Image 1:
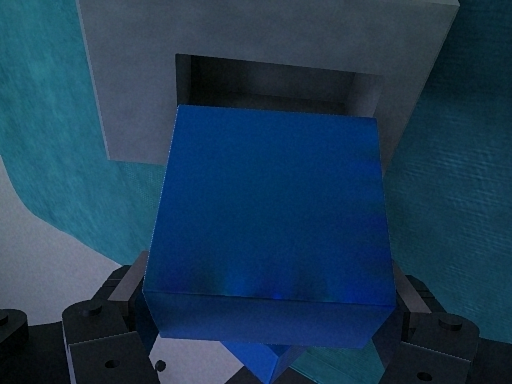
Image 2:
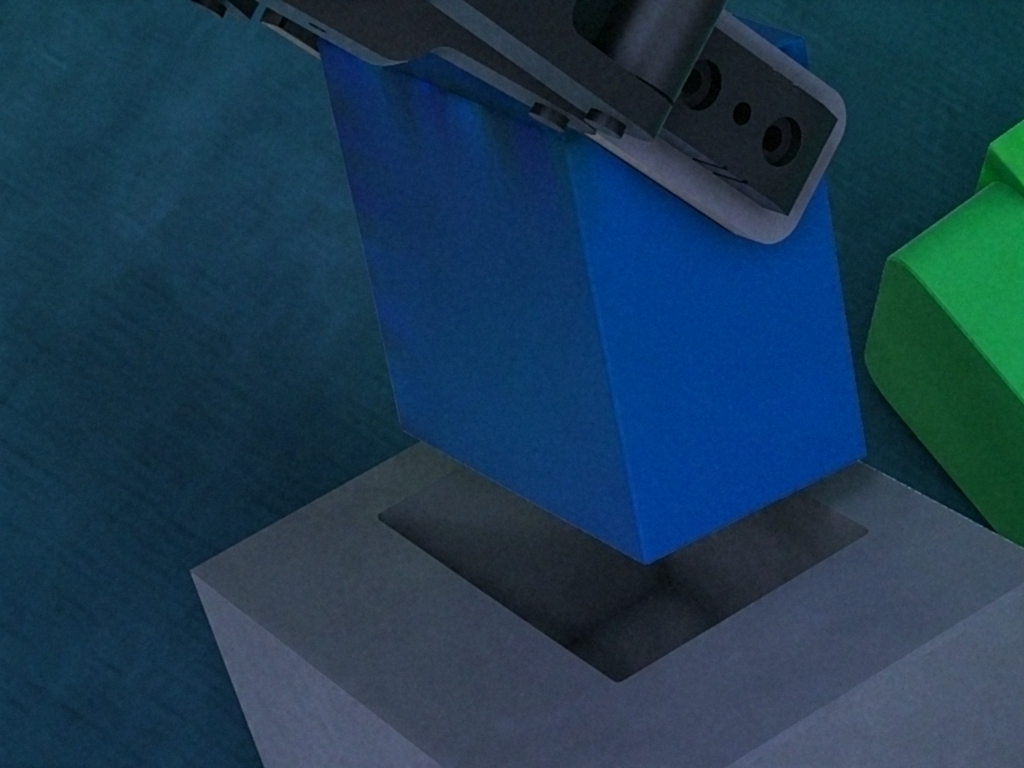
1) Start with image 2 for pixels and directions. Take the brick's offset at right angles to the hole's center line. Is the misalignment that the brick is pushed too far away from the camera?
Yes

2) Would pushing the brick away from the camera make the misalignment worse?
Yes

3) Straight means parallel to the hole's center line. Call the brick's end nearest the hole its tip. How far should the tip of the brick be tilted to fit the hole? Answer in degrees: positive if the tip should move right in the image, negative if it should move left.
+5°

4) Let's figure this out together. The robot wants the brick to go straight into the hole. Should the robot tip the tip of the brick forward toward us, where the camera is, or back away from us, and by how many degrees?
Back away from us, 3 degrees.

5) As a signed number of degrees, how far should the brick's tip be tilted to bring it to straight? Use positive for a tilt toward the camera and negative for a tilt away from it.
-3°

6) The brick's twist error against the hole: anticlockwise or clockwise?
The twist error is anticlockwise.

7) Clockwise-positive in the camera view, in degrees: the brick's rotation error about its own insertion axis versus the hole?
-2°

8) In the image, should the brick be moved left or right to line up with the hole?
Left
